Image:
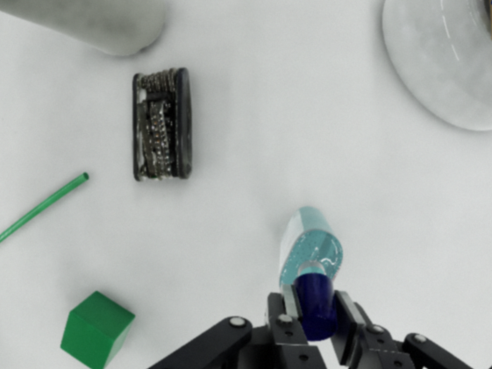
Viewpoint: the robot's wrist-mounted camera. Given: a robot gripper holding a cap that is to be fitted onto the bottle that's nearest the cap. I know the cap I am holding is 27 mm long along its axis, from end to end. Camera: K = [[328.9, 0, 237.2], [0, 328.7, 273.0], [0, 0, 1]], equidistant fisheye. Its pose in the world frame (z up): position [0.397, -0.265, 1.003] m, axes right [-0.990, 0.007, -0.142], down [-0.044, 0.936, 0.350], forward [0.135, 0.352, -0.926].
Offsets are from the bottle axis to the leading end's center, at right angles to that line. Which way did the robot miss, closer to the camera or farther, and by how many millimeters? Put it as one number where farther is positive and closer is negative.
+1.9 mm
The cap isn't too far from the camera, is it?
Yes, it is.
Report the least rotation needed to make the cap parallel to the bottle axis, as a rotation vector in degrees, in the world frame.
[28, 0, 0]
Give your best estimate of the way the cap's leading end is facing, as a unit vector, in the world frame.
[0.00, -0.47, -0.88]
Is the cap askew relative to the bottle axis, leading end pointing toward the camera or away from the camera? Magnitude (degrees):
Toward, 27°
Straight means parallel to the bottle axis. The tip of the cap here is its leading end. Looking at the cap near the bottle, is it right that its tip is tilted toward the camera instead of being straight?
Yes
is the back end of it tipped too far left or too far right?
left
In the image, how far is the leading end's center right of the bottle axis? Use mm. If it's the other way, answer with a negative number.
-0.4
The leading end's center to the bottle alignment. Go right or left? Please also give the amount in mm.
Right, 0.4 mm
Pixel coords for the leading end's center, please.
[312, 286]
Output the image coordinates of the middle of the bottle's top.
[310, 273]
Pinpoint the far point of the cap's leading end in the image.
[316, 299]
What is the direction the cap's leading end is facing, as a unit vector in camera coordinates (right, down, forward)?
[0.12, -0.75, 0.65]
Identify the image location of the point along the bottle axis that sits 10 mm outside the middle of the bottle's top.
[312, 279]
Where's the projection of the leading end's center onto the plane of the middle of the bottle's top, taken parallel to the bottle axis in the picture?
[310, 276]
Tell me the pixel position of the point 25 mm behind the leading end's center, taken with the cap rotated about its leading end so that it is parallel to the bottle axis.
[316, 307]
